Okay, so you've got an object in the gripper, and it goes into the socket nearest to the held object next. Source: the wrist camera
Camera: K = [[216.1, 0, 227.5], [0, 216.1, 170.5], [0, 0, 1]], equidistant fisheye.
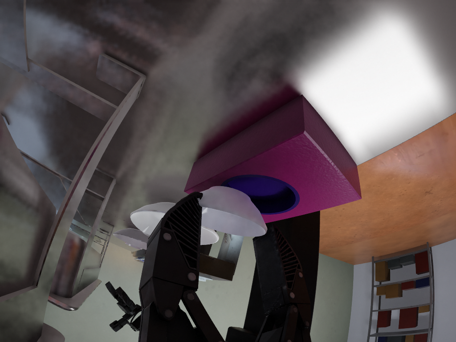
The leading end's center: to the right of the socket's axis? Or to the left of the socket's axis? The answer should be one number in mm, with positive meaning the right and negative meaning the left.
-24.6
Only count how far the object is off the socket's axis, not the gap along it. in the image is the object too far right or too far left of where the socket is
too far left
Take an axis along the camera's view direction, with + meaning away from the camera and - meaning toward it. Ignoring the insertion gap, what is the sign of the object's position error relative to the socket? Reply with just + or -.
-
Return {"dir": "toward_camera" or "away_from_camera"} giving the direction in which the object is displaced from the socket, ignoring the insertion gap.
{"dir": "toward_camera"}
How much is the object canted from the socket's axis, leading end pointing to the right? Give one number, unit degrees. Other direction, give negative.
3.0
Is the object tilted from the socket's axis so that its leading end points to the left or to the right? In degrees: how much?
Right, 3.0°
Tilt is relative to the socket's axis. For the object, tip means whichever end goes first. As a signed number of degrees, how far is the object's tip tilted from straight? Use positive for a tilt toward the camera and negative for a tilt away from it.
+6.1°
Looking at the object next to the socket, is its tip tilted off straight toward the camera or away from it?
Its tip is tilted off toward the camera.
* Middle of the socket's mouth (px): (259, 197)
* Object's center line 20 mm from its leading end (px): (223, 218)
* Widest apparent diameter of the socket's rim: 73 px
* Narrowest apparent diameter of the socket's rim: 35 px
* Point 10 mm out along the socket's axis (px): (257, 208)
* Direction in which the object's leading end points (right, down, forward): [0.25, -0.86, 0.45]
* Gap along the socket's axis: 7.2 mm
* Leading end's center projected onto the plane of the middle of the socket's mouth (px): (231, 188)
